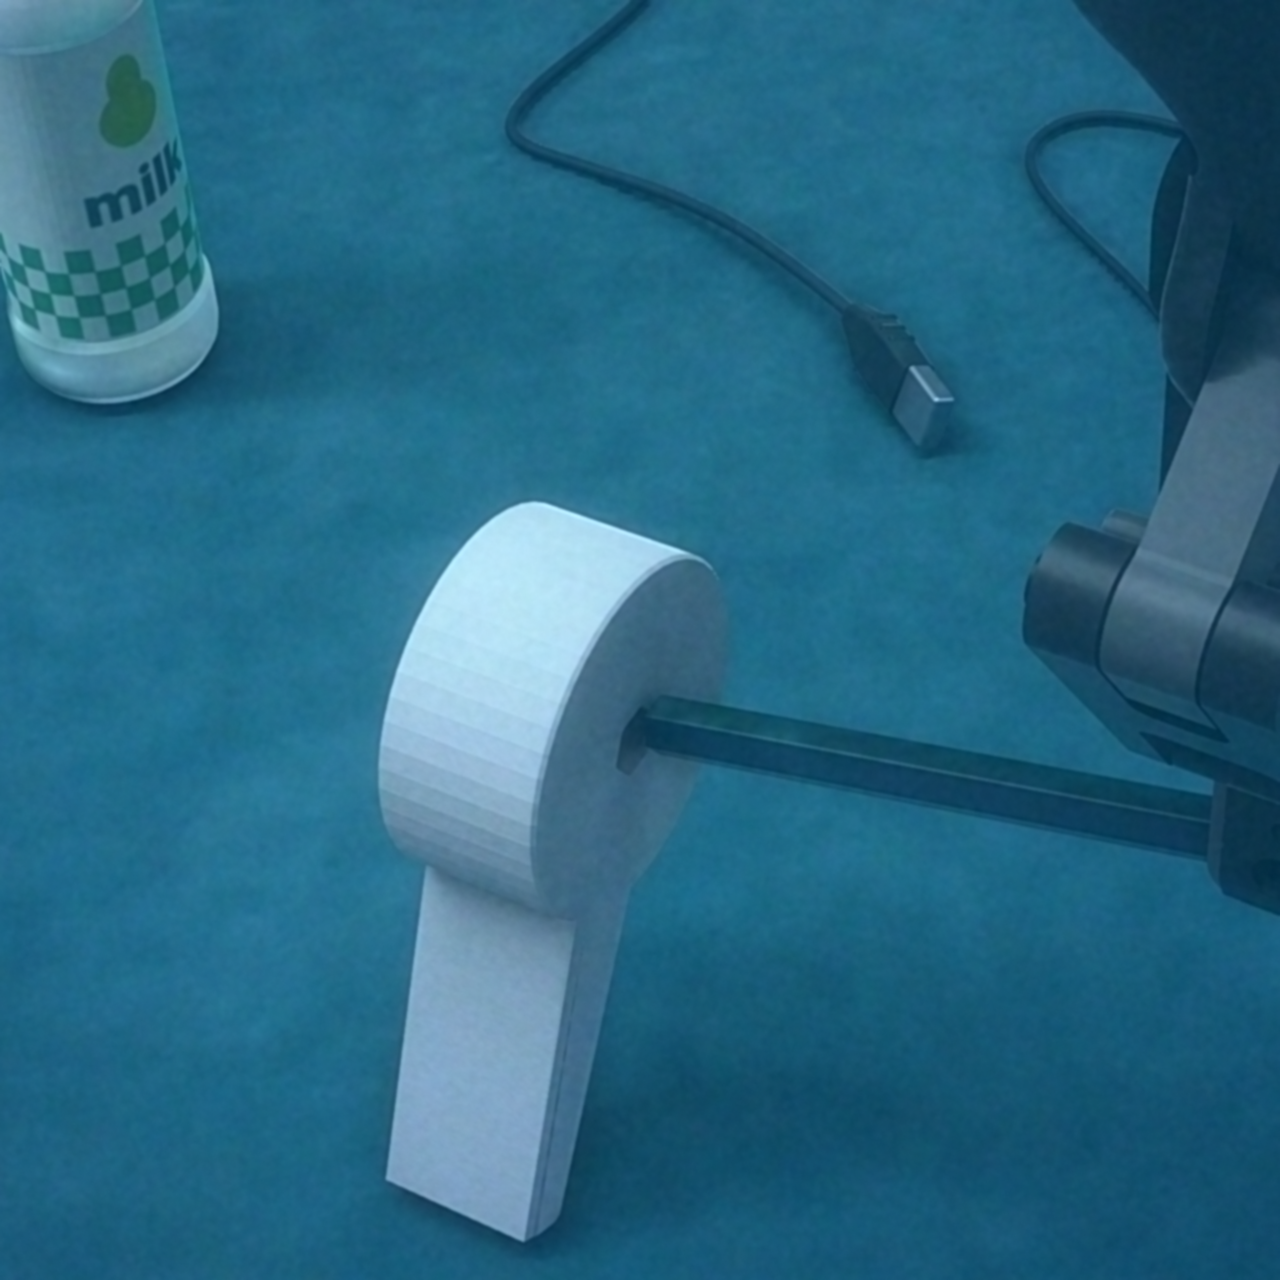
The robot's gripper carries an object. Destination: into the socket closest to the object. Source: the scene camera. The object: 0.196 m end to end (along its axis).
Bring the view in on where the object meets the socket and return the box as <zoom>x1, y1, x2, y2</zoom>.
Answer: <zoom>570, 570, 860, 860</zoom>
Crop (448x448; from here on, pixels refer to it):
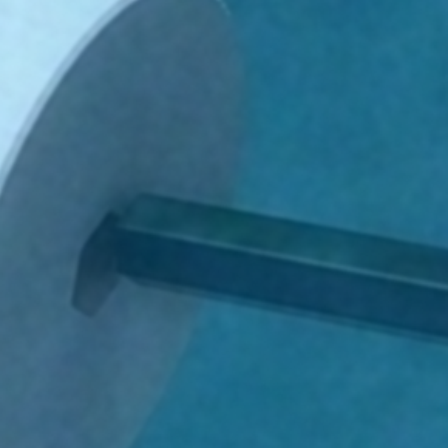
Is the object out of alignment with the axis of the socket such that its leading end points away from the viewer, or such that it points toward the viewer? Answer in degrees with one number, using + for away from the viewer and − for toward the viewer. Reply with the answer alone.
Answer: +10.3
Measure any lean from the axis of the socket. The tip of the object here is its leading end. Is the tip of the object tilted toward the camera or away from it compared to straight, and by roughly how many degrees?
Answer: Away from the camera, 10.3°
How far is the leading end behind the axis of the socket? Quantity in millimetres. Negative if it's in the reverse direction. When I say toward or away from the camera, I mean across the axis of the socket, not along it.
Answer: 0
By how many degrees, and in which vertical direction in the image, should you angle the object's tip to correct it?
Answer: 8.0° up
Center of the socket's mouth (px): (102, 262)
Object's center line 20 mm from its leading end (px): (332, 275)
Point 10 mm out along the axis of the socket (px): (202, 299)
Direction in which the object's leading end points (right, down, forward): [-0.82, -0.14, 0.55]
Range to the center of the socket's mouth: 43.4 cm
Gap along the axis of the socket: 2 mm
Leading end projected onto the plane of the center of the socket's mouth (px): (116, 230)
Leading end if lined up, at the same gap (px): (123, 270)
